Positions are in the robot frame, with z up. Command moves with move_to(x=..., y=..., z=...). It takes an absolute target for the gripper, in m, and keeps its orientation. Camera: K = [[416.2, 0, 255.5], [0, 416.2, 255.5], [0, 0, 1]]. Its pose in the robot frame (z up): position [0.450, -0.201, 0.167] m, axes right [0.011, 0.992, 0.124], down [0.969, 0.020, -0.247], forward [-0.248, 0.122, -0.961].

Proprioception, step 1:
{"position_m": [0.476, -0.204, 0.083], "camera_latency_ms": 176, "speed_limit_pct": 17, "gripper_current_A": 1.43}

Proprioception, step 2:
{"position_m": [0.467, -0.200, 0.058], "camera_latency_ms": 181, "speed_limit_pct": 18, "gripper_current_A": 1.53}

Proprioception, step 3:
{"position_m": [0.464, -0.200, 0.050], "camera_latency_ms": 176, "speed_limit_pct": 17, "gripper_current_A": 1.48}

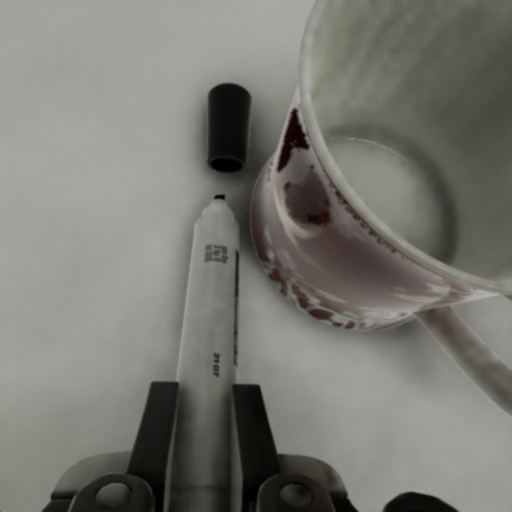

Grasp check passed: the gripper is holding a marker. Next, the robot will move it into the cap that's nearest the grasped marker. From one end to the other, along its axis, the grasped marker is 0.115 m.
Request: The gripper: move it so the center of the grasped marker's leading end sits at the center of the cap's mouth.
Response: move_to(x=0.450, y=-0.198, z=0.050)
